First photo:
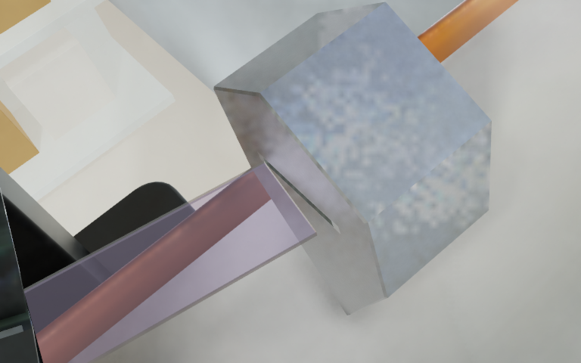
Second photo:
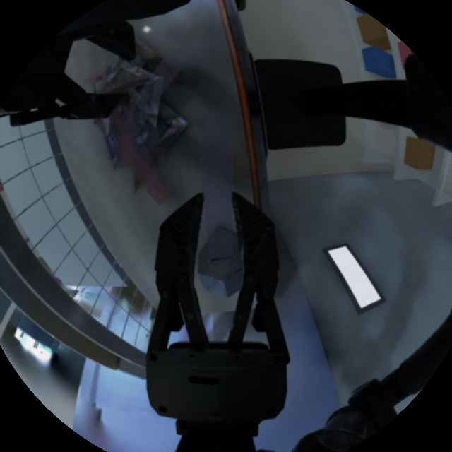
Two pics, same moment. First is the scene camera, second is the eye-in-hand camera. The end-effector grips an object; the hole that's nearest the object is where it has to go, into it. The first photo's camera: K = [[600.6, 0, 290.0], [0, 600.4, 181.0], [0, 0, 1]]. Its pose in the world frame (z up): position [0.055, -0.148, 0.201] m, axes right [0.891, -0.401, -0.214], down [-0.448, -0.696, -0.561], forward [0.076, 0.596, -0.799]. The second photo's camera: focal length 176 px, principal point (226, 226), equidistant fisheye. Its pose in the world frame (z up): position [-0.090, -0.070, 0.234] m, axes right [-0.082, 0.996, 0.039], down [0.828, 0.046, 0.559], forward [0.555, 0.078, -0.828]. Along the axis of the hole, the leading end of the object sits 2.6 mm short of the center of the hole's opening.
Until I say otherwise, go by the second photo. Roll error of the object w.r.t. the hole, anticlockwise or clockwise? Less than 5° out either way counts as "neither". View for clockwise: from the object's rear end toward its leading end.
neither

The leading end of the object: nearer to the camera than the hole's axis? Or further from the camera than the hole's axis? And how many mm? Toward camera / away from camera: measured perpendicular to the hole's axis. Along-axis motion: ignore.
nearer, 0.4 mm

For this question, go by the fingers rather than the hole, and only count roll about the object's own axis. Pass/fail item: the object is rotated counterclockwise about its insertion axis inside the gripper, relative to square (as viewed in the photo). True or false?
True

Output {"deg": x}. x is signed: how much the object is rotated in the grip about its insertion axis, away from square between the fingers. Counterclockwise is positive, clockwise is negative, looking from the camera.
{"deg": 3}

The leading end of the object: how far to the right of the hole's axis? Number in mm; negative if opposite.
-0.4

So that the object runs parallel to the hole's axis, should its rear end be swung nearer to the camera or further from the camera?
further

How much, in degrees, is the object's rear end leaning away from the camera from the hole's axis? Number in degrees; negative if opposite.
-5

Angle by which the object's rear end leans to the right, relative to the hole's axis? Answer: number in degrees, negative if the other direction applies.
7

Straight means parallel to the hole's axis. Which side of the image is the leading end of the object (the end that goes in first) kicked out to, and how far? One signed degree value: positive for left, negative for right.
7°
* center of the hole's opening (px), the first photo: (296, 190)
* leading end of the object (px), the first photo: (289, 196)
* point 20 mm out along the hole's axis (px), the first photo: (235, 238)
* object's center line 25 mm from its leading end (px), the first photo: (203, 243)
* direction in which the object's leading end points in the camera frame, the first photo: [0.86, -0.47, 0.19]
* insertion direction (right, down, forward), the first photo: [0.77, -0.60, 0.21]
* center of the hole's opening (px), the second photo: (221, 258)
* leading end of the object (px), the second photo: (220, 257)
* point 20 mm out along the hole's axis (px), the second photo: (218, 246)
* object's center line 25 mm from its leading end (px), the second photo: (220, 243)
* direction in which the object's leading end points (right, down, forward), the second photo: [0.01, 0.78, 0.62]
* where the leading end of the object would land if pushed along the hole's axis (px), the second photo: (221, 258)
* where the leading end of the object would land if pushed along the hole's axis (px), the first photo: (297, 190)

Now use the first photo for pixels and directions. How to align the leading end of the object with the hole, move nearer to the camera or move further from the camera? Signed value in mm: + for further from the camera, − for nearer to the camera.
0.6
